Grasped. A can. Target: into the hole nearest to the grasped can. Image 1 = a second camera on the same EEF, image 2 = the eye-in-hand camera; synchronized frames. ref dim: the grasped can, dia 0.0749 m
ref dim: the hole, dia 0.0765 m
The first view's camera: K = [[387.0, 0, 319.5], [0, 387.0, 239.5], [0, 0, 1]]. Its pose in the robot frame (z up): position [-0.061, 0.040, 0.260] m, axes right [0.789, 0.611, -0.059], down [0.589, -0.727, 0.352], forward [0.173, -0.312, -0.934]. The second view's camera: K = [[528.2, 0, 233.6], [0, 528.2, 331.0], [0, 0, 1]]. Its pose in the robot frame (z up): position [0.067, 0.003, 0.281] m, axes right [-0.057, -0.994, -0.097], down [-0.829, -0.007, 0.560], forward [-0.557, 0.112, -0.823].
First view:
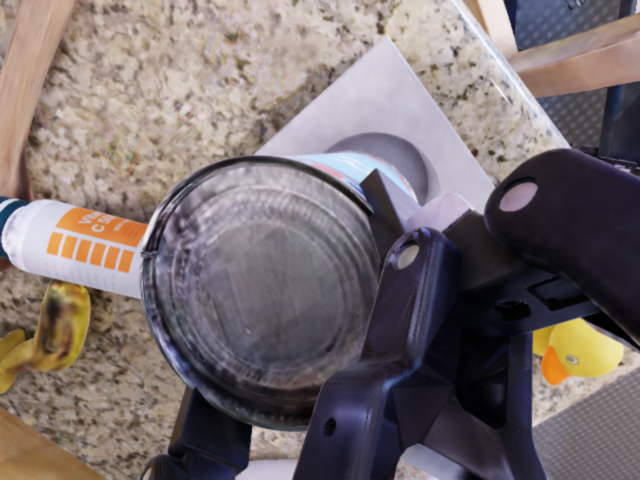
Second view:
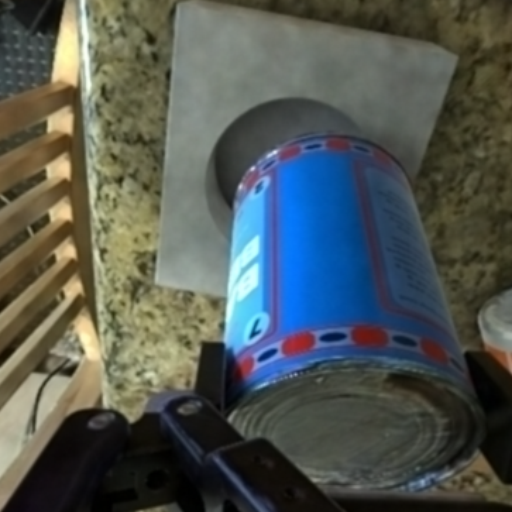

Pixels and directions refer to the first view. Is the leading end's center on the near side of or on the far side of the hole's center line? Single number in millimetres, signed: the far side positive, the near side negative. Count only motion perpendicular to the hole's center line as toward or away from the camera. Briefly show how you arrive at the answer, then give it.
The first view: leading end at [347, 223], hole at [370, 203]
The second view: leading end at [321, 214], hole at [290, 189]
Let g be the gap along the axis, d the offset away from the first view's camera, and s the offset to the right in the first view
s ≈ -13.7 mm
In the first view it looks 7.3 mm out along the axis: 0.27 g + 0.96 d + 0.11 s = 7.3
In the second view it looks 10.2 mm out along the axis: 0.33 g - 0.71 d - 0.63 s = 10.2
Solving: g = 15.3 mm, d = 4.9 mm
=> 4.9

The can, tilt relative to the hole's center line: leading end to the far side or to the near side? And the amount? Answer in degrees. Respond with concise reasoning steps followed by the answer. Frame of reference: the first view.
Leading end at [347, 223]
50 mm back along its center line: [323, 246]
If it were straight, that would be at [348, 262]
The difference has a component of 17.3 px to the near side
At about 2.28 px/mm, that's 17.3 / 2.28 = 7.6 mm
Its tail end leans asin(7.6 / 50) = 9° that way, so its leading end points to the far side
=> Far side, 9°

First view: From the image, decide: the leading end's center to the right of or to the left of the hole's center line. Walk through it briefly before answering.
Leading end at [347, 223], hole at [370, 203]
Gap along the axis ≈ 15.5 mm
Pushed straight in, it lands at [347, 215]
Its miss has a component of 24.6 px left
Scale that way ≈ 1.8 px/mm
Offset = 24.6 / 1.8 = 13.7 mm
=> Left

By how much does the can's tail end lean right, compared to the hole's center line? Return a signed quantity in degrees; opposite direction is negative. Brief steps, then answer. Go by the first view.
Leading end at [347, 223]
50 mm back along its center line: [323, 246]
If it were straight, that would be at [348, 262]
The difference has a component of 22.9 px left
At about 2.46 px/mm, that's 22.9 / 2.46 = 9.3 mm
Its tail end leans asin(9.3 / 50) = 11° that way, so its leading end points right
=> -11

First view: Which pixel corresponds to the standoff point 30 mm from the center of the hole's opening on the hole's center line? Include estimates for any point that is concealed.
[374, 219]

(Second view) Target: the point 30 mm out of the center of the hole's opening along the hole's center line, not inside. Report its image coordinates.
[289, 215]

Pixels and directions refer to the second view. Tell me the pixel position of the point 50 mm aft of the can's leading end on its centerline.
[330, 296]

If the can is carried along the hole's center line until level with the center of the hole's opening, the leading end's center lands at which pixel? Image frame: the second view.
[320, 201]

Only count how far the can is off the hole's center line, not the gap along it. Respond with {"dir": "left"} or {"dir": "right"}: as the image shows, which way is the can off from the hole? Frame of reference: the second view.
{"dir": "right"}

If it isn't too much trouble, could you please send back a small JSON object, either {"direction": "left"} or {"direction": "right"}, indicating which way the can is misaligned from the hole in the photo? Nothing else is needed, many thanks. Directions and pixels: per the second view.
{"direction": "right"}
